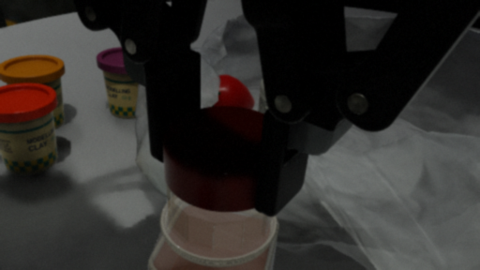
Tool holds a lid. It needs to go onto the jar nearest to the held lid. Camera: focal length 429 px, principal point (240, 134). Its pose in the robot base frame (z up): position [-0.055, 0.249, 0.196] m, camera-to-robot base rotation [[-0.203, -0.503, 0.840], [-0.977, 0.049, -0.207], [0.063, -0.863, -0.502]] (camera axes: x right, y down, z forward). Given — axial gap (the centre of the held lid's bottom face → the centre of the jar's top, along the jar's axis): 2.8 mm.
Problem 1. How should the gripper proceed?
Tilt the lid's upper end 3° away from the camera, pivoting on its lower end. Move the lid 1.5 mm left and 7.6 mm toward the camera. Then guide it straight on.
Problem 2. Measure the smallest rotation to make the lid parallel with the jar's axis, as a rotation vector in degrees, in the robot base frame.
[1, 3, 0]
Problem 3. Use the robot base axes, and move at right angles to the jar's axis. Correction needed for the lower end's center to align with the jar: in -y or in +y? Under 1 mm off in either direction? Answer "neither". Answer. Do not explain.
+y
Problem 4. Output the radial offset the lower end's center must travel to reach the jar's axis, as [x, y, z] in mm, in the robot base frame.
[-7.1, 3.0, 0.0]
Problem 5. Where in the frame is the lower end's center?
(226, 169)
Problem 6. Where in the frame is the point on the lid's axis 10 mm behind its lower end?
(226, 146)
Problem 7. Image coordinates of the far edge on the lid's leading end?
(227, 136)
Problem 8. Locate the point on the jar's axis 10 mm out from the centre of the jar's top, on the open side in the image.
(221, 164)
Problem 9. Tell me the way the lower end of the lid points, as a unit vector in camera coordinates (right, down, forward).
[-0.05, 0.84, 0.55]
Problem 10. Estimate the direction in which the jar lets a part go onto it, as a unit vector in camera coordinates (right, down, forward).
[-0.06, 0.86, 0.50]
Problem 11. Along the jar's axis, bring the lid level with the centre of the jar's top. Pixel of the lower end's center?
(225, 175)
